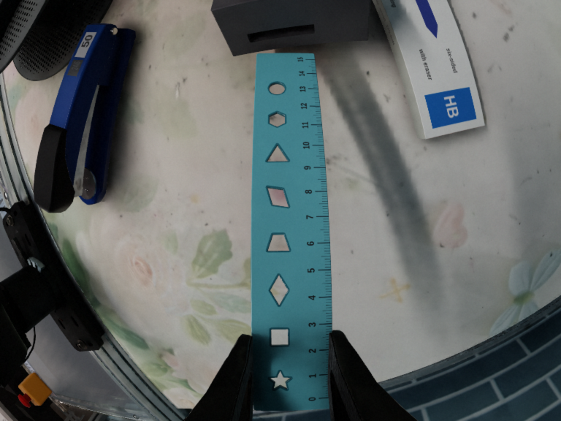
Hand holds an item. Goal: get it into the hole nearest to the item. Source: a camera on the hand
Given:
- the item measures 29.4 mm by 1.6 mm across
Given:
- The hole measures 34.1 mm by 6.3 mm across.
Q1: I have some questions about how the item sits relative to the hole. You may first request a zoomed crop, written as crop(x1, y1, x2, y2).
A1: crop(150, 0, 490, 340)
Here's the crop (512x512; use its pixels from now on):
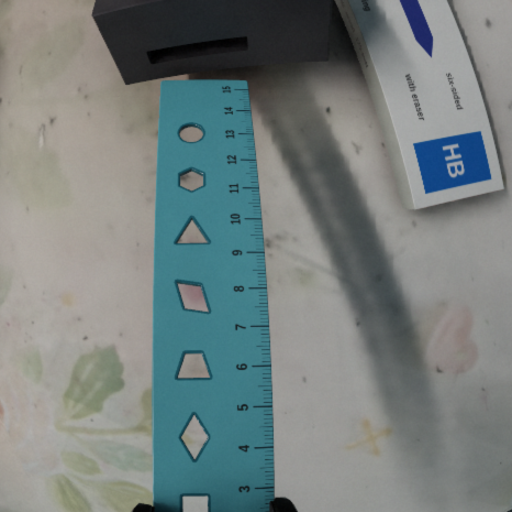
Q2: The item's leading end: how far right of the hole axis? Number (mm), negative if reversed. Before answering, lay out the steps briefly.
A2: Leading end at (204,81), hole at (197,49)
Gap along the axis ≈ 7.8 mm
Pushed straight in, it lands at (203,66)
Its miss has a component of 5.1 px right
Scale that way ≈ 2.93 px/mm
Offset = 5.1 / 2.93 = 1.7 mm
=> 1.7
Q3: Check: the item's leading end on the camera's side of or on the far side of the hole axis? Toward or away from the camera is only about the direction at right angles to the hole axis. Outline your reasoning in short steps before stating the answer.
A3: Leading end at (204,81), hole at (197,49)
Gap along the axis ≈ 7.8 mm
Pushed straight in, it lands at (203,66)
Its miss has a component of 17.1 px away from the camera
Scale that way ≈ 2.1 px/mm
Offset = 17.1 / 2.1 = 8.1 mm
=> Far side
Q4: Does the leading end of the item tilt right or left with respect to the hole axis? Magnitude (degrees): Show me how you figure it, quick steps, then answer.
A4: Leading end at (204,81)
50 mm back along its center line: (208,204)
If it were straight, that would be at (209,204)
The difference has a component of 1.7 px left
At about 3.59 px/mm, that's 1.7 / 3.59 = 0.5 mm
Its rear end leans asin(0.5 / 50) = 1° that way, so its leading end points right
=> 1° right
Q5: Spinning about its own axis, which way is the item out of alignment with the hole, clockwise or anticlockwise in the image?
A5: It's out clockwise.
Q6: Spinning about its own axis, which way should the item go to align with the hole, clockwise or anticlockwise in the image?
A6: It should go anticlockwise.
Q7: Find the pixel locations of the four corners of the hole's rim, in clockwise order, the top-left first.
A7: (145,51), (247,36), (249,50), (150,64)
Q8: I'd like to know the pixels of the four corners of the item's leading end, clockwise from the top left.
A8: (160,80), (247,80), (247,83), (161,83)
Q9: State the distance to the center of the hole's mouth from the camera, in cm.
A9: 14.9 cm
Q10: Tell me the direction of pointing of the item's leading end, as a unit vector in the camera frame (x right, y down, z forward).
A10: [-0.01, -0.97, 0.25]
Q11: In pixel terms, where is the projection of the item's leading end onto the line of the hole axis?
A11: (198,63)
